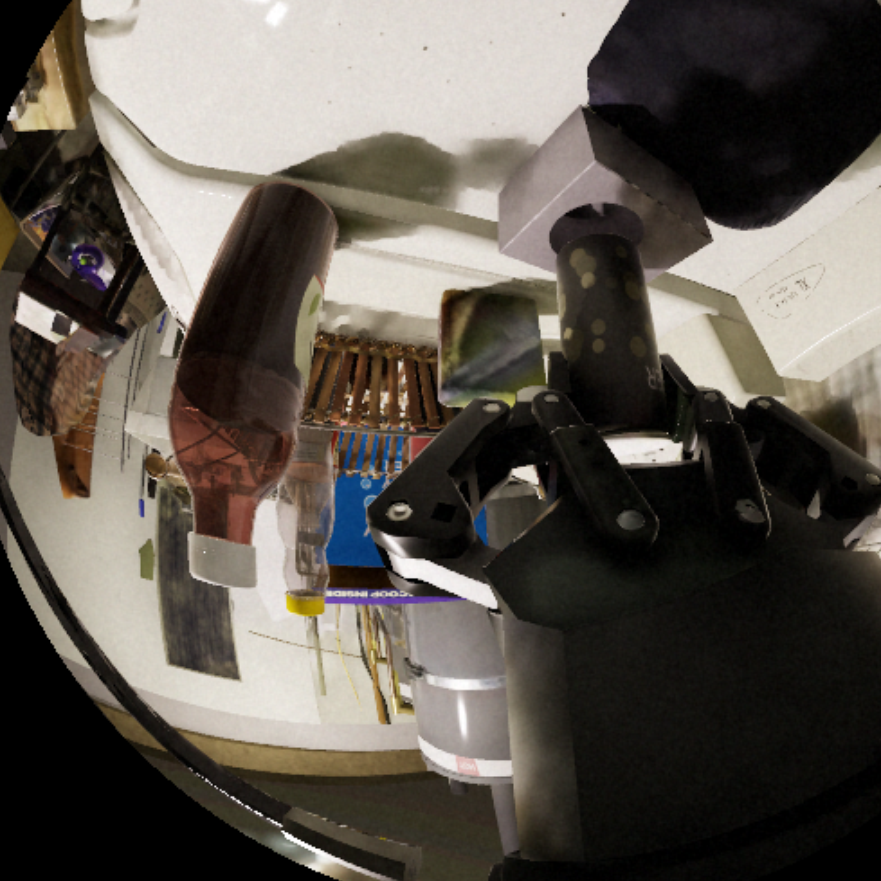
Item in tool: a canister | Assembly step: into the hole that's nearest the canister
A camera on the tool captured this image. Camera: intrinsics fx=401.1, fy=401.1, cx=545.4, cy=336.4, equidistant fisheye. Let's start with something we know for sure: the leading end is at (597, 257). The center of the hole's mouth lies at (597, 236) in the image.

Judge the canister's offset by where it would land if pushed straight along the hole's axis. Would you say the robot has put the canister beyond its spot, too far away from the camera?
Yes
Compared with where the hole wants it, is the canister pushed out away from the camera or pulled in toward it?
Pushed out
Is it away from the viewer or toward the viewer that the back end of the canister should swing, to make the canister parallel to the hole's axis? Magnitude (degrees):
Toward, 1.1°
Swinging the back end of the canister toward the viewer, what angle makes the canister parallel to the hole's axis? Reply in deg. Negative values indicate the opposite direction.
+1.1
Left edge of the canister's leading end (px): (556, 264)
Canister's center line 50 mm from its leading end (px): (612, 354)
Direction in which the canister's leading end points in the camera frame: [-0.07, -0.91, 0.41]
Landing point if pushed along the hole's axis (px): (595, 245)
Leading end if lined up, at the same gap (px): (599, 248)
